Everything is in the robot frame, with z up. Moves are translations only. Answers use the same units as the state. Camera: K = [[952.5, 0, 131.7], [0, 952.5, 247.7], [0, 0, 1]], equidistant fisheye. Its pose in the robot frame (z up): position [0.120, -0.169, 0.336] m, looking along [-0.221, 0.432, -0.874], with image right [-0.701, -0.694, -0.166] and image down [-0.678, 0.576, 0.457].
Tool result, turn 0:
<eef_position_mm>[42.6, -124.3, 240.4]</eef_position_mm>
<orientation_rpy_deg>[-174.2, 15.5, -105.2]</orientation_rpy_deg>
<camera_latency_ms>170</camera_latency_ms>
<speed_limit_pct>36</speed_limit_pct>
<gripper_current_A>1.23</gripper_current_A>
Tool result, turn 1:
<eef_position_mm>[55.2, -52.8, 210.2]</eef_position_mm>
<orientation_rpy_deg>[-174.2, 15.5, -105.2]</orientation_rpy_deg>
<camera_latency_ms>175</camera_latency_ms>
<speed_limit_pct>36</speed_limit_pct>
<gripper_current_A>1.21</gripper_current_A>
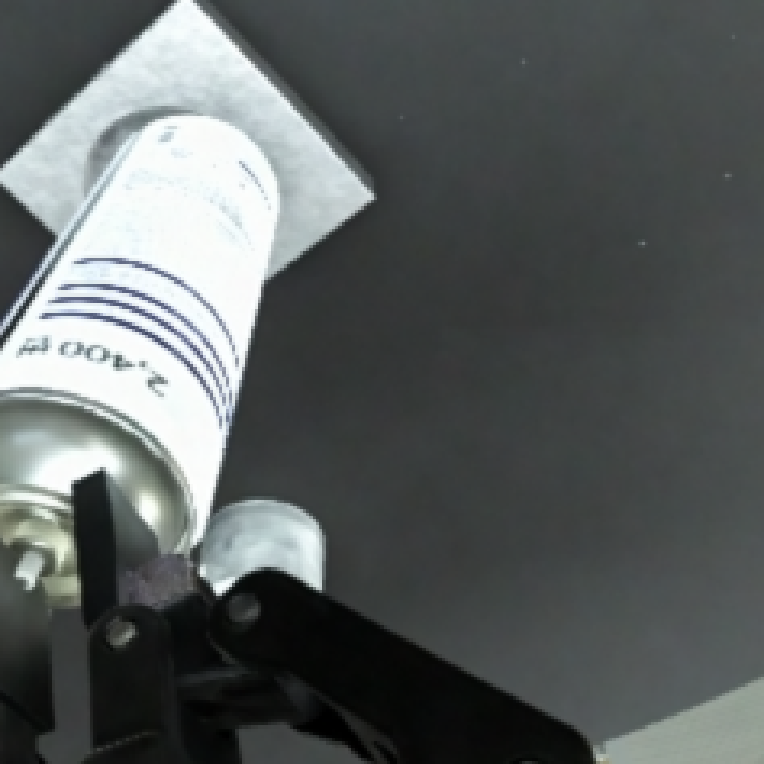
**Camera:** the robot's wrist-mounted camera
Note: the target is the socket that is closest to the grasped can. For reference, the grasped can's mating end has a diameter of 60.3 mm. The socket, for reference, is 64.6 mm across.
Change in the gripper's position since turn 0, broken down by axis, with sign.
[12.6, 71.5, -30.2]
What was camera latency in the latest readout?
175 ms
